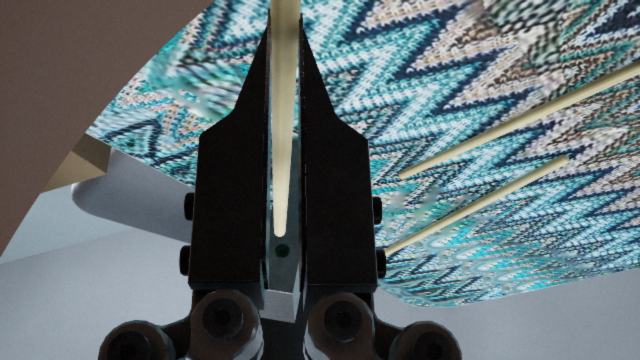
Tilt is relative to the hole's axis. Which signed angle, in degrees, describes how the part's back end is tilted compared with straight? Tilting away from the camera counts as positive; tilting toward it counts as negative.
-12°
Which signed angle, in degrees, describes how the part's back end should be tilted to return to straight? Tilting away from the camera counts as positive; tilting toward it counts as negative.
+12°
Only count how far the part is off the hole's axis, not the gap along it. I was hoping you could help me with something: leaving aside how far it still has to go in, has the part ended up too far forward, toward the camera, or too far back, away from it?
forward
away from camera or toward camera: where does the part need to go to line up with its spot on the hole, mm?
away from camera, 2 mm
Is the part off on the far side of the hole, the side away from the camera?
No
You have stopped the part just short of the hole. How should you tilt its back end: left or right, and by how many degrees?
Left, 2°
